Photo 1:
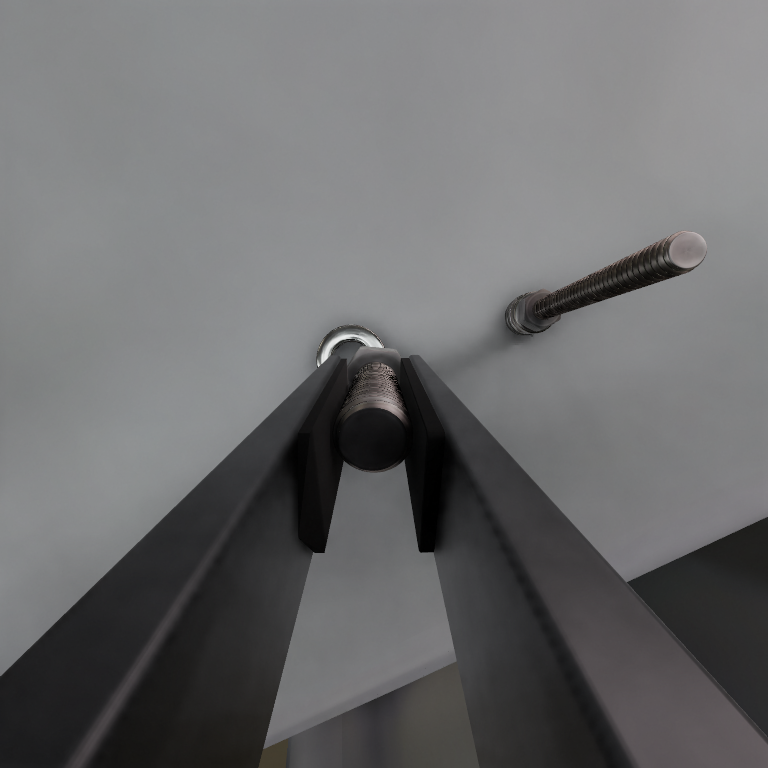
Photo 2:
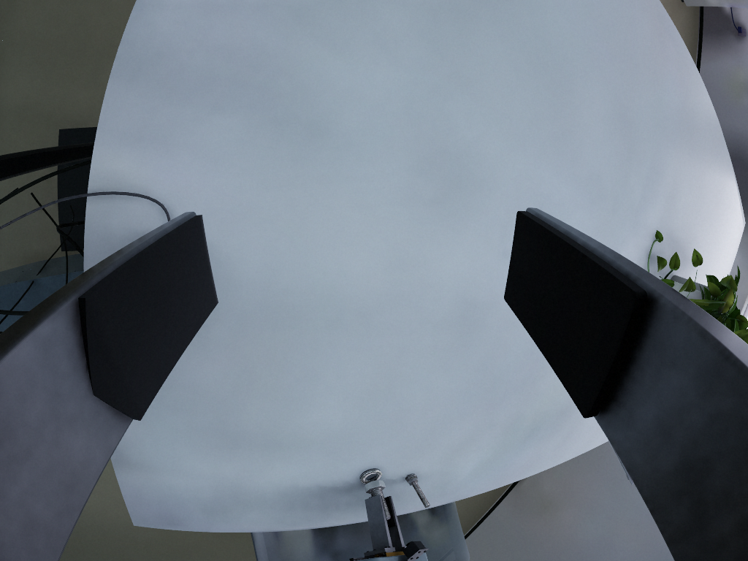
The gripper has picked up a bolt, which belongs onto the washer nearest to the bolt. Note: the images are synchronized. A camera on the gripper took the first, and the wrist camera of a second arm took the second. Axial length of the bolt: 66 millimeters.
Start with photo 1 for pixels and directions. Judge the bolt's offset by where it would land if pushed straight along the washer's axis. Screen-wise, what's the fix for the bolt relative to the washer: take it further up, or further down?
Take it further up on the screen.
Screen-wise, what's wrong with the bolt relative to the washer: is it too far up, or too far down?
It's too far down on the screen.
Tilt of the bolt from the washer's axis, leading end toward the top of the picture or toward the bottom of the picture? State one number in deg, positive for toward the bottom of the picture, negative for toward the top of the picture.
-10
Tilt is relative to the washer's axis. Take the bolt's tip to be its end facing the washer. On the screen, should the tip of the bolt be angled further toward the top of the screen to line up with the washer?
No
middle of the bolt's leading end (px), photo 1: [376, 377]
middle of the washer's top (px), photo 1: [351, 360]
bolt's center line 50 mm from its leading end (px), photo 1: [374, 414]
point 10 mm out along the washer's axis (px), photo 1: [347, 359]
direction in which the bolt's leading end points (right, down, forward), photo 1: [-0.02, -0.24, 0.97]
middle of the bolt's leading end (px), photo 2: [373, 483]
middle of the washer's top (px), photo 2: [371, 477]
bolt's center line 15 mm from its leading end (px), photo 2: [376, 491]
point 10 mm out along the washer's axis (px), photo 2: [373, 482]
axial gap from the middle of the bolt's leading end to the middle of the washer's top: 3.8 mm
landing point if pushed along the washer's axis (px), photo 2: [372, 482]
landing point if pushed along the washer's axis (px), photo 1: [376, 377]
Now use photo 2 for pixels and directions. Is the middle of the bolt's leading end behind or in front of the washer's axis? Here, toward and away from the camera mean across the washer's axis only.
behind
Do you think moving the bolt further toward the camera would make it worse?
No
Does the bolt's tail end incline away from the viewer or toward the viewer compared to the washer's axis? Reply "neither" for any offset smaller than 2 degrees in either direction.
away
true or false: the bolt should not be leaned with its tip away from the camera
false
